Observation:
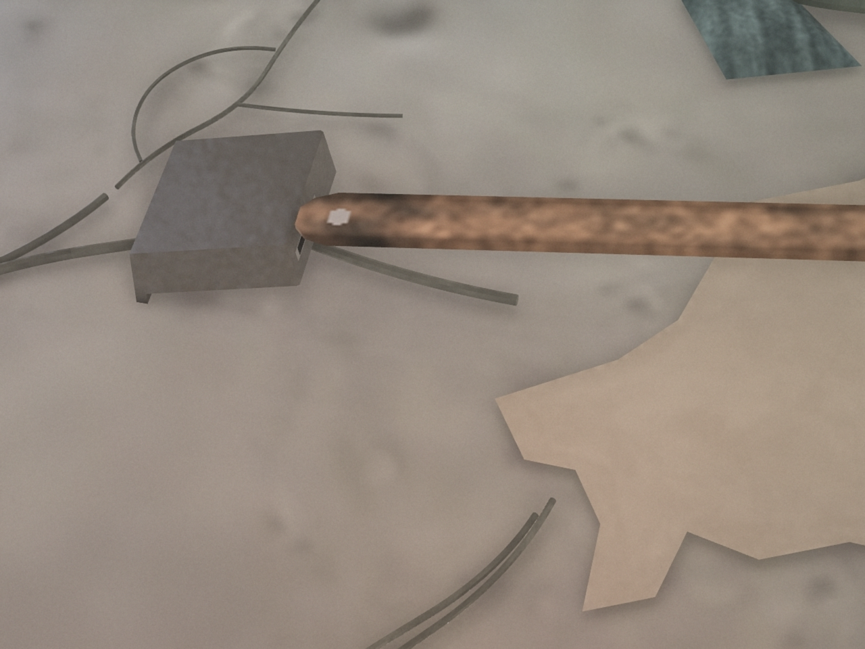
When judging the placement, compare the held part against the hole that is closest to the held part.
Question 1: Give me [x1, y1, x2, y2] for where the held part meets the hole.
[220, 90, 510, 380]
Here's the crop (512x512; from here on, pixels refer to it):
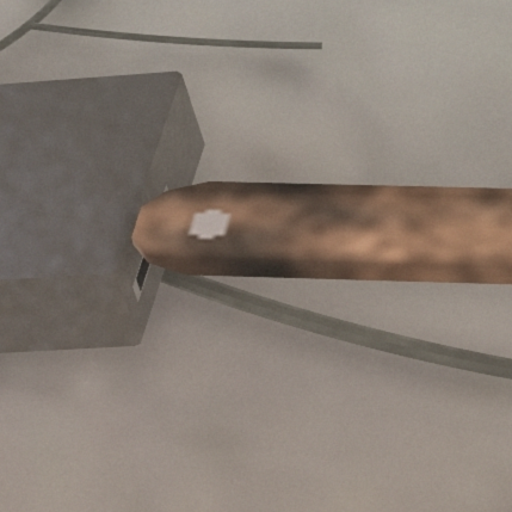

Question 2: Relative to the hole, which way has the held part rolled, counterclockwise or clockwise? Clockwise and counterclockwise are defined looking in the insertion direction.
counterclockwise

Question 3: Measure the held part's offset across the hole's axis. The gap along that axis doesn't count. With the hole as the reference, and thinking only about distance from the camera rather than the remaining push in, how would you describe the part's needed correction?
Further from the camera

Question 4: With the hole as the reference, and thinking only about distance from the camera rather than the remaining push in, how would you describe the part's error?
Closer to the camera than the target

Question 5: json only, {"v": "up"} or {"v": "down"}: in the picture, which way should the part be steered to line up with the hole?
{"v": "down"}

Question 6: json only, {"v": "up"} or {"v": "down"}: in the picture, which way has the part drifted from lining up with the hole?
{"v": "up"}

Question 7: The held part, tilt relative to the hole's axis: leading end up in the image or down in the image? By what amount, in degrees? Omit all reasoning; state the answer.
up, 5 degrees

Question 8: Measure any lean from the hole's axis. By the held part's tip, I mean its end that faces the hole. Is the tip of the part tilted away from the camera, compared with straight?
No

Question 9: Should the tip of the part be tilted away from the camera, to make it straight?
Yes

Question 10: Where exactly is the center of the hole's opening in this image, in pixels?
(152,242)

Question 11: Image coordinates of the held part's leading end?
(137,226)

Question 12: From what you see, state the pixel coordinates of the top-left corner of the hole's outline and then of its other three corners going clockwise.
(163,194), (168,207), (140,291), (136,278)

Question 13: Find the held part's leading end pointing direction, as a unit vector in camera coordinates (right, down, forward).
[-0.98, -0.04, 0.21]

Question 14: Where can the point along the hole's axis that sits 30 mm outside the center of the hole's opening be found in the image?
(446,224)

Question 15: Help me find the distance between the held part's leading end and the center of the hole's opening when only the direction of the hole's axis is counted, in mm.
2 mm

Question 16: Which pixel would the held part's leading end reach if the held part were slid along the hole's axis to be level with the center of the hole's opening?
(117,227)

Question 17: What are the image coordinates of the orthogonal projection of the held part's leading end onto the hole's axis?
(171,241)
